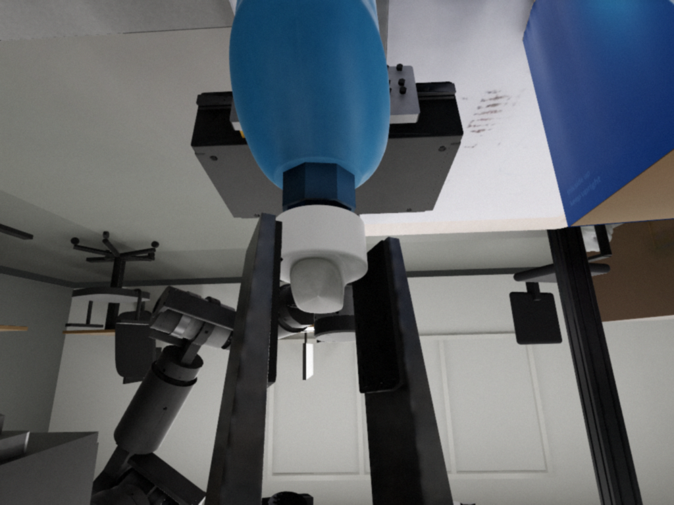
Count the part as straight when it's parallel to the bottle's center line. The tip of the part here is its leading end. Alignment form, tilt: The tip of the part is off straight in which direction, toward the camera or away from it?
The tip is off straight by 8° away from the camera.

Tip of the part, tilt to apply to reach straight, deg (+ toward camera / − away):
8°

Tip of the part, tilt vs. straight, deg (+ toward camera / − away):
-8°
